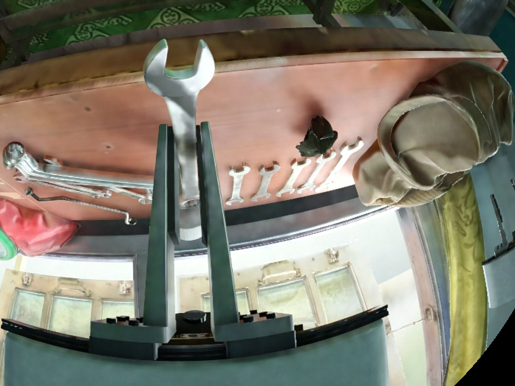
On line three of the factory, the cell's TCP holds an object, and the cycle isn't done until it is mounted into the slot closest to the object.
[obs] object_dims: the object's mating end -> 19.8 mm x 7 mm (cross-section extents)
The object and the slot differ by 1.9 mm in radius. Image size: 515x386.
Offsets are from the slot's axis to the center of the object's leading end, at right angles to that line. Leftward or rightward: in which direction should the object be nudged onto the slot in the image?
Leftward
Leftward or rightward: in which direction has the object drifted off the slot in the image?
Rightward
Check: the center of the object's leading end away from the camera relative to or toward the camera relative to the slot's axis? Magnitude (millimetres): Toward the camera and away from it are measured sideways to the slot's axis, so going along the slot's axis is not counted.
Toward, 2.6 mm
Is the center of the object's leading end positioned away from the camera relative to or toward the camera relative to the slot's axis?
Toward
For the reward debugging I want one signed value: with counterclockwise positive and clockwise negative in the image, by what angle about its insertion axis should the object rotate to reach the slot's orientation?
-8°
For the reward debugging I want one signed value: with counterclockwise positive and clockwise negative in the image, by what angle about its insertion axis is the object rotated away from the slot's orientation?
8°
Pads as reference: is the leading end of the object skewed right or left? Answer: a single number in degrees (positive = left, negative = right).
0
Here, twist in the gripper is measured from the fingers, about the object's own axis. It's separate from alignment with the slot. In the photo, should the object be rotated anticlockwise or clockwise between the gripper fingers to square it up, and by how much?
It should be rotated 11° clockwise between the fingers.
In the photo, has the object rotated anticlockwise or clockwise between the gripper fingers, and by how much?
It has rotated 11° anticlockwise between the fingers.
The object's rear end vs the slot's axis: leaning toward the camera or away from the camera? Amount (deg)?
Away, 1 degree
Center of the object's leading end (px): (191, 203)
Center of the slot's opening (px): (186, 202)
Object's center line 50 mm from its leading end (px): (189, 176)
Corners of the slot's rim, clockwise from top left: (171, 198), (200, 195), (201, 207), (172, 210)
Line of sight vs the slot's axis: 20 degrees
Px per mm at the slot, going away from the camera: 1.1
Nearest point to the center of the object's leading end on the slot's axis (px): (186, 200)
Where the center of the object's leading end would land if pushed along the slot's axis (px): (191, 205)
